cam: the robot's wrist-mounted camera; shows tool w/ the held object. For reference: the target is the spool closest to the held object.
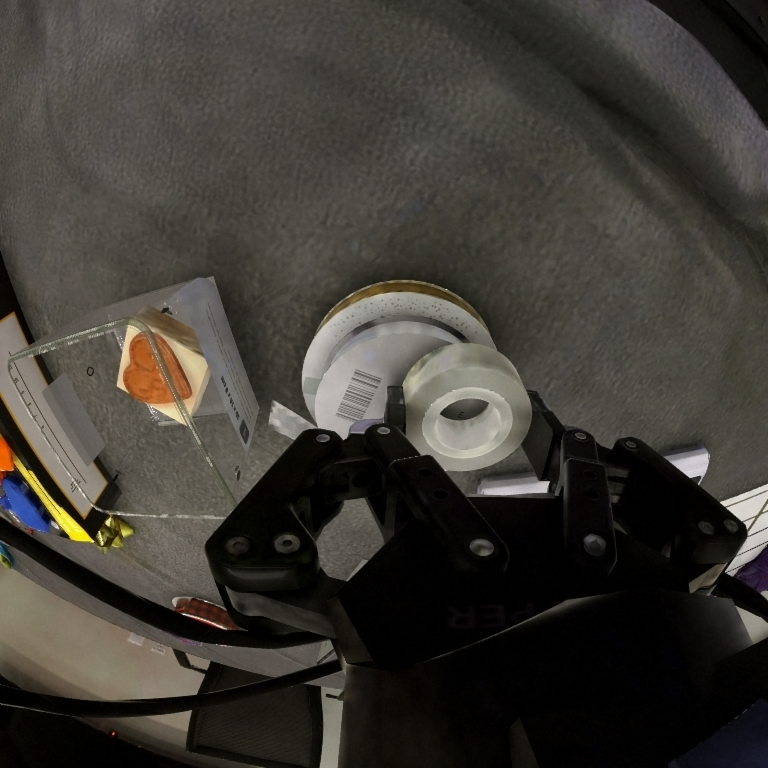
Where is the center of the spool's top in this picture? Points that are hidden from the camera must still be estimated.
(405, 416)
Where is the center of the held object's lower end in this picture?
(459, 396)
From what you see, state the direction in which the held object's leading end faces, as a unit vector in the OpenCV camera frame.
[0.03, -0.55, 0.84]
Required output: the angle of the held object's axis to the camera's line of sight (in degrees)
36 degrees
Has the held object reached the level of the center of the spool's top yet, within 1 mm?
yes
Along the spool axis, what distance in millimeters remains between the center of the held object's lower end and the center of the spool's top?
0.9 mm
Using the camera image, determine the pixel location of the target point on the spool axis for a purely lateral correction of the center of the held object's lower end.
(405, 418)
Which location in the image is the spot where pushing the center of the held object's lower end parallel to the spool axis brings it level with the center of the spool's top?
(459, 395)
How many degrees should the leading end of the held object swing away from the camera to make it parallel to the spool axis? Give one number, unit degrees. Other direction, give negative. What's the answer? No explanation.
0
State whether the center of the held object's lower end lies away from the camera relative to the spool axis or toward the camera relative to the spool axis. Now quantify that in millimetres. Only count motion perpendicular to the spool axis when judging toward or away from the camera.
toward, 7.6 mm
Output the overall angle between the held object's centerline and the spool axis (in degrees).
1 degree
